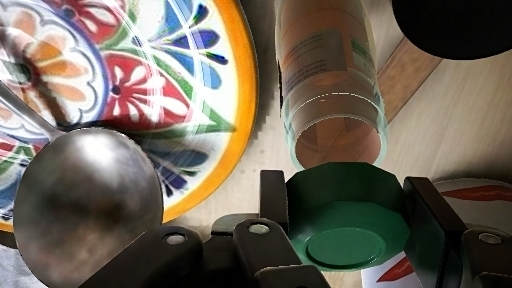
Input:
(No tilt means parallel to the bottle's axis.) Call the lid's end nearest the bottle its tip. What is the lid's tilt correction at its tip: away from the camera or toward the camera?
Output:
The tip needs 5.4° away from the camera.
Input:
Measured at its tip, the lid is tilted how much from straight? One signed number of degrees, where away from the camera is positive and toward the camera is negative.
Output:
-5.4°
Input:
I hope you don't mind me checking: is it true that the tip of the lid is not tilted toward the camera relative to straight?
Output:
No
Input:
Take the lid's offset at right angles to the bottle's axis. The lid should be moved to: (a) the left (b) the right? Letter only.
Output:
b
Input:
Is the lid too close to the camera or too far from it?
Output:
Too close
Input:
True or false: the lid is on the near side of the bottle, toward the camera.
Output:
True
